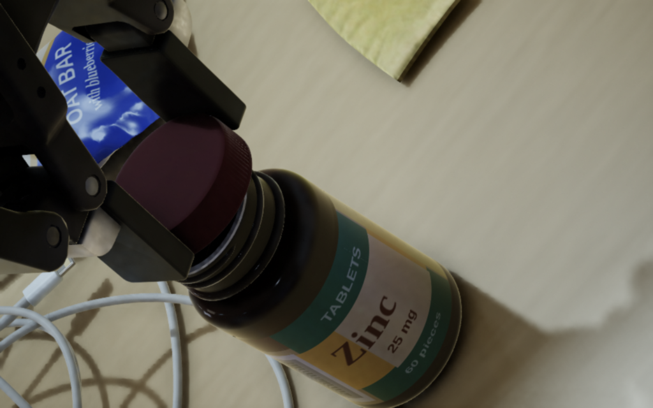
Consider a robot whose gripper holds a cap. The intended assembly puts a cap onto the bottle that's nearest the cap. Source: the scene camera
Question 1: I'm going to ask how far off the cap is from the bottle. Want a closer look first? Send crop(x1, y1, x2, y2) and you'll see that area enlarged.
crop(30, 80, 270, 320)
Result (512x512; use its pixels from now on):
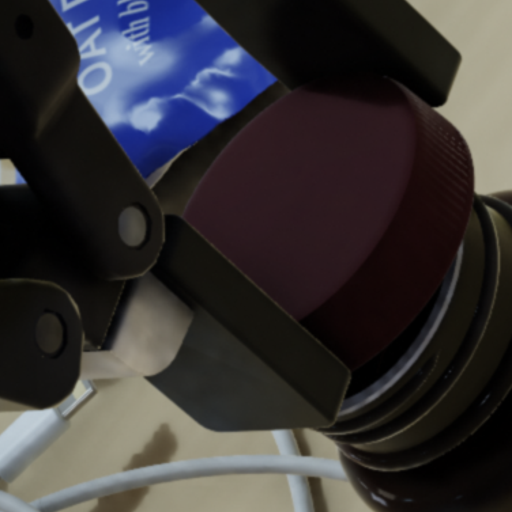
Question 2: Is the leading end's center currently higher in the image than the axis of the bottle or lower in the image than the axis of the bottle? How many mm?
Higher, 3.1 mm
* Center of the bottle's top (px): (354, 287)
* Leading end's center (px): (345, 251)
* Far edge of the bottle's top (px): (281, 243)
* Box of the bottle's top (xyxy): [252, 158, 460, 416]
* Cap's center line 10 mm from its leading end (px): (292, 209)
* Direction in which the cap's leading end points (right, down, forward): [0.60, 0.52, 0.60]
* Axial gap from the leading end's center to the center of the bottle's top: 4.3 mm
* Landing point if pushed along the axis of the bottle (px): (369, 266)
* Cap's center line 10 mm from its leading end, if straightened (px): (288, 218)
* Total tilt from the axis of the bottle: 7°
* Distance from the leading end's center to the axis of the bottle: 3.1 mm
